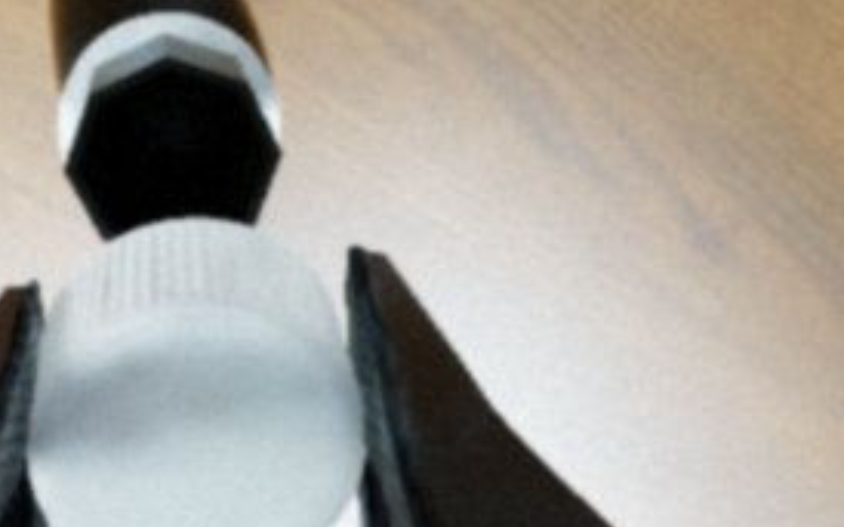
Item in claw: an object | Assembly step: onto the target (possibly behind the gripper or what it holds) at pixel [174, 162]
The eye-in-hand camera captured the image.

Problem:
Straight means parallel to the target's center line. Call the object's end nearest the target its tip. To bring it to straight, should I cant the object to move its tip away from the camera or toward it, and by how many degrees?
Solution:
Tip away from the camera, 2.0°
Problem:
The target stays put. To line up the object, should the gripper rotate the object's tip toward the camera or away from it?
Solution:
Rotate the tip 2.0° away from the camera.
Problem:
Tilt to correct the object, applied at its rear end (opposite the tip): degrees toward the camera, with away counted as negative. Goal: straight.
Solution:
2.0°
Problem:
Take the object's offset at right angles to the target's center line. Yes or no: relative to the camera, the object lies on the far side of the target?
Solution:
Yes
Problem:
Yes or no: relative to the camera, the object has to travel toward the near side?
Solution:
Yes
